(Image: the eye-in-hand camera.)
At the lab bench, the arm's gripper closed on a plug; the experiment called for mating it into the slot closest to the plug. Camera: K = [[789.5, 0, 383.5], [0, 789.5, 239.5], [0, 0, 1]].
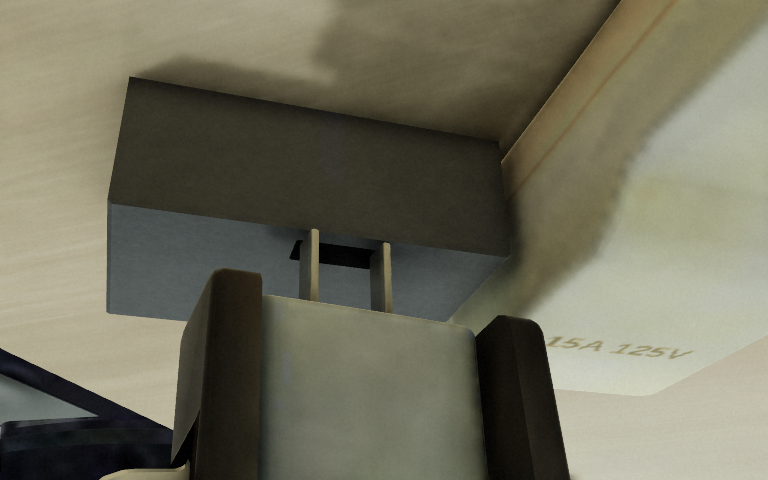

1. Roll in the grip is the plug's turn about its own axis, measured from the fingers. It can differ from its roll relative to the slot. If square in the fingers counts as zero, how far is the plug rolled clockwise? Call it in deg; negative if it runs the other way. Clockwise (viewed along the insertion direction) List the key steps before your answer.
Across its leading end, its midline runs from (305, 235) to (383, 250)
Square in the fingers, that would run from (304, 236) to (384, 250)
So it's rolled about 2° clockwise
So: 2

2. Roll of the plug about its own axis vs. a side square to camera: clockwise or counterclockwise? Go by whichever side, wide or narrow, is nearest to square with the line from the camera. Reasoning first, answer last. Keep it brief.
Across its leading end, its midline runs from (305, 235) to (383, 250)
Square to the camera, that would run from (302, 243) to (387, 243)
So it's rolled about 23° clockwise
So: Clockwise

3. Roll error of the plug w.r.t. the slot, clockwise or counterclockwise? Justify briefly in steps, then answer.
Across its leading end, its midline runs from (305, 235) to (383, 250)
Matched to the slot, that would run from (303, 238) to (385, 248)
So it's rolled about 8° clockwise
So: Clockwise

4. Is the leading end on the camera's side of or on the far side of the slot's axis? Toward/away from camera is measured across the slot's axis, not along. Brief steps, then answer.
Leading end at (345, 243), slot at (335, 255)
Gap along the axis ≈ 1.0 mm
Pushed straight in, it lands at (345, 238)
Its miss has a component of 17.2 px towards the camera
Scale that way ≈ 2.81 px/mm
Offset = 17.2 / 2.81 = 6.1 mm
So: Camera's side

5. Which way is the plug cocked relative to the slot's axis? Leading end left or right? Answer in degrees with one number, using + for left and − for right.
1

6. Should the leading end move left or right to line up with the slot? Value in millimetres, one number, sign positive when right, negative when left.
-1.6

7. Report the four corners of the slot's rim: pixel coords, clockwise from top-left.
(296, 239), (383, 251), (371, 269), (288, 259)

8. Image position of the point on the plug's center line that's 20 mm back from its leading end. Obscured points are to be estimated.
(345, 358)

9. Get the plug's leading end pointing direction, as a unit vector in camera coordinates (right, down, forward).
[-0.03, -0.88, 0.48]

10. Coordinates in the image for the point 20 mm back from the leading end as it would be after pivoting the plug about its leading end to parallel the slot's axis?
(344, 357)
